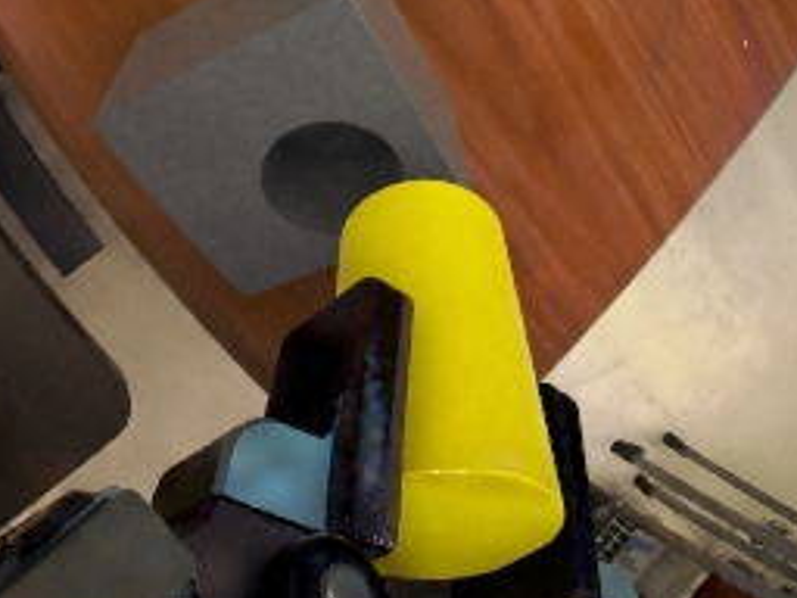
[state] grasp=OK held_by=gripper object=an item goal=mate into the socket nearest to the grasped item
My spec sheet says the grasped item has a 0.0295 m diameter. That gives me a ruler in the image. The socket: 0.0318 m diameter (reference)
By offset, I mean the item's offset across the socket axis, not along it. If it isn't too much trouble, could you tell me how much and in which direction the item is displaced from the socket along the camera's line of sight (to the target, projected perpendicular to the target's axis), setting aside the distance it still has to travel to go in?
7.4 mm toward the camera

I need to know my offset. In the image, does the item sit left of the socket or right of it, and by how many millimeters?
Right of it, 17.2 mm

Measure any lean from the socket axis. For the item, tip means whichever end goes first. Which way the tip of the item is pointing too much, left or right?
It points too much to the right.

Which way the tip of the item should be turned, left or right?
It should be turned to the left.

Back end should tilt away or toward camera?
away

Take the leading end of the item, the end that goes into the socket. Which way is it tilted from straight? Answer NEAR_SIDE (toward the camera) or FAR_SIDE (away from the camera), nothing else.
FAR_SIDE

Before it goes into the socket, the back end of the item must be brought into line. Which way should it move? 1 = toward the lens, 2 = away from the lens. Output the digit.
2
